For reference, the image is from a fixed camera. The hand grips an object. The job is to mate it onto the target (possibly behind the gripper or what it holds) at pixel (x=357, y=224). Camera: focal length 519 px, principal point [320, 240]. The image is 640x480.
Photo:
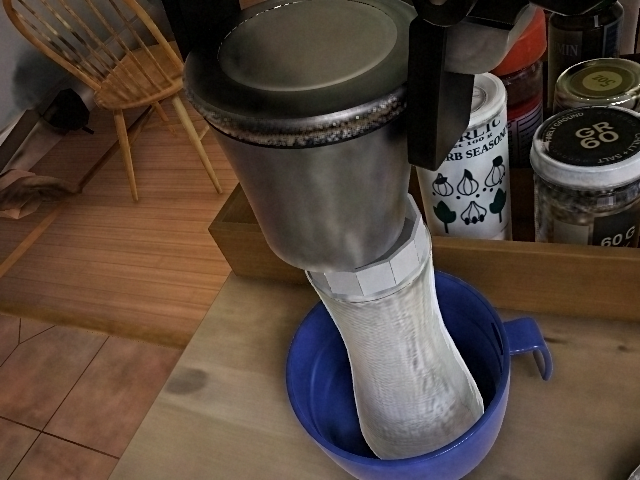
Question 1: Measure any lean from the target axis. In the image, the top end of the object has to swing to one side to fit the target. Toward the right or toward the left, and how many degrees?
Toward the left, 8°
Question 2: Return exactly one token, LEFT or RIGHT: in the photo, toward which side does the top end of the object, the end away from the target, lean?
RIGHT
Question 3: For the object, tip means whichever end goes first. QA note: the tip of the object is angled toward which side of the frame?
Left
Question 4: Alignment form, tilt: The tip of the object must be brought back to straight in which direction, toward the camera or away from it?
The tip must be brought back 6° toward the camera.
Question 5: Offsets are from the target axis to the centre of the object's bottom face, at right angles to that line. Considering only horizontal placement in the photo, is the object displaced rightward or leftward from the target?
It's displaced leftward.
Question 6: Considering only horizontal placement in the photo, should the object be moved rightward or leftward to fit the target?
It should be moved rightward.
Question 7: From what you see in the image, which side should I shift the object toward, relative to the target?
The right
